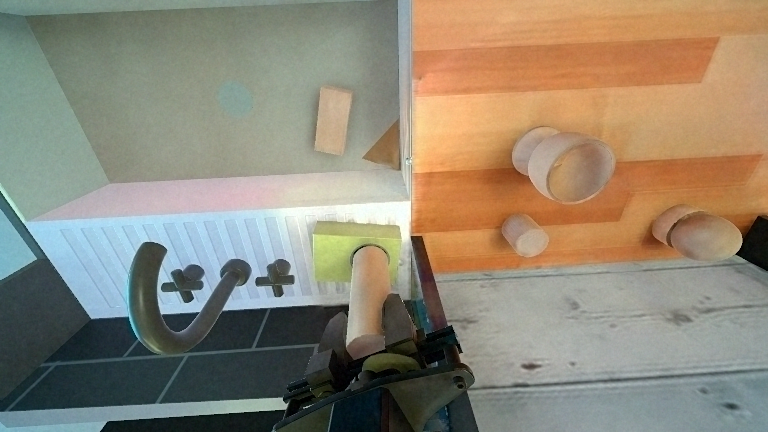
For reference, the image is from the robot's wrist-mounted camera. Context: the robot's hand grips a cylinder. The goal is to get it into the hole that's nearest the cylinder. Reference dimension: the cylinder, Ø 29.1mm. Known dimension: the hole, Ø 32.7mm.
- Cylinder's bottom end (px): (370, 260)
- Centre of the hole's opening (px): (370, 260)
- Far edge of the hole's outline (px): (370, 274)
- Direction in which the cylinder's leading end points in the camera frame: [-0.05, -0.45, 0.89]
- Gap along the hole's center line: 0.96 cm
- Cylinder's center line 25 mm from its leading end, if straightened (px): (370, 280)
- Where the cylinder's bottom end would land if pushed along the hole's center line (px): (370, 254)
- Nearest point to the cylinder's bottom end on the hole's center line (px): (370, 267)

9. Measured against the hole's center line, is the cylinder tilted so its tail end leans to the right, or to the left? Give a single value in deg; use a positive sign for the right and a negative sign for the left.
0

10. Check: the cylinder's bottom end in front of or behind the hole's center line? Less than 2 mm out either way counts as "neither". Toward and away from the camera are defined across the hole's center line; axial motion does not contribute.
In front

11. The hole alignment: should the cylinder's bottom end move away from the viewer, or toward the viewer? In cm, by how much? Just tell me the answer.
0.66 cm away
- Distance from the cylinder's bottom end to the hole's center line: 0.66 cm
